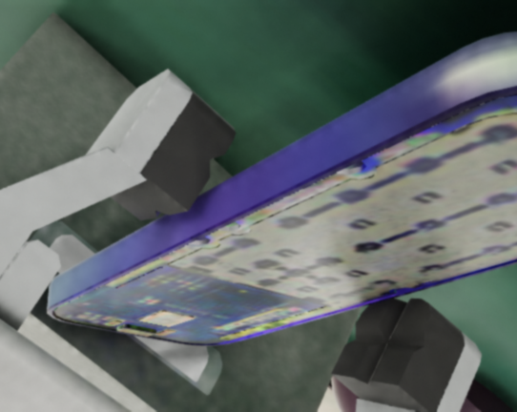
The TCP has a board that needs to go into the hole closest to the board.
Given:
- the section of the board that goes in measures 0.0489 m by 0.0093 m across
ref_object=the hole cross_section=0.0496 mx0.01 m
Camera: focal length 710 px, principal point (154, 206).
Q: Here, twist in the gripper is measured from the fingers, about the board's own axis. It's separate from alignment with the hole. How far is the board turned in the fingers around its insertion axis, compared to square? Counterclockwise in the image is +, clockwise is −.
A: 25°
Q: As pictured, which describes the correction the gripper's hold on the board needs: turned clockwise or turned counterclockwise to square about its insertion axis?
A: It needs to be turned clockwise.
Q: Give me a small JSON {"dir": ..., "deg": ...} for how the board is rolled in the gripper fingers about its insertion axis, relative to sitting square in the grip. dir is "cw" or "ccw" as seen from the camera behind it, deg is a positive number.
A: {"dir": "ccw", "deg": 25}
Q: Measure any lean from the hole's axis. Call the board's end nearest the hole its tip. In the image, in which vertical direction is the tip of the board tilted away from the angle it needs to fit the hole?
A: Down
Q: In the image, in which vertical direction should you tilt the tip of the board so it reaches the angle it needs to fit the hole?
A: Up
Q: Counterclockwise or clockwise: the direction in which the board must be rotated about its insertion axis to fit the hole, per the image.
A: clockwise
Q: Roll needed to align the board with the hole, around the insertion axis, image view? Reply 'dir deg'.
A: cw 27
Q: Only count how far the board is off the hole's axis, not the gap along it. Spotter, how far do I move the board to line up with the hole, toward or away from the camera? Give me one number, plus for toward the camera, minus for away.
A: -2.3 mm
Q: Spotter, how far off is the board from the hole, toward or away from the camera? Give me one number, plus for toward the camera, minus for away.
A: +2.3 mm
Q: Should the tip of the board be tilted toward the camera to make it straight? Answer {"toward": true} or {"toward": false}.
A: {"toward": false}
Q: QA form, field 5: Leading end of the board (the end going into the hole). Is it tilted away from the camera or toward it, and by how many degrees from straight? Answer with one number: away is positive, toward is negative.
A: -6°
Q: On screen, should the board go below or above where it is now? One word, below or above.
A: above
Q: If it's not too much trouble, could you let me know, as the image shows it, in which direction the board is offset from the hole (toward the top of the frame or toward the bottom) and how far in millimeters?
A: Toward the bottom of the frame, 2.3 mm
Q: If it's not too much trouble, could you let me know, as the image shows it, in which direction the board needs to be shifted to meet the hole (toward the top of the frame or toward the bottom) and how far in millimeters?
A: Toward the top of the frame, 2.3 mm
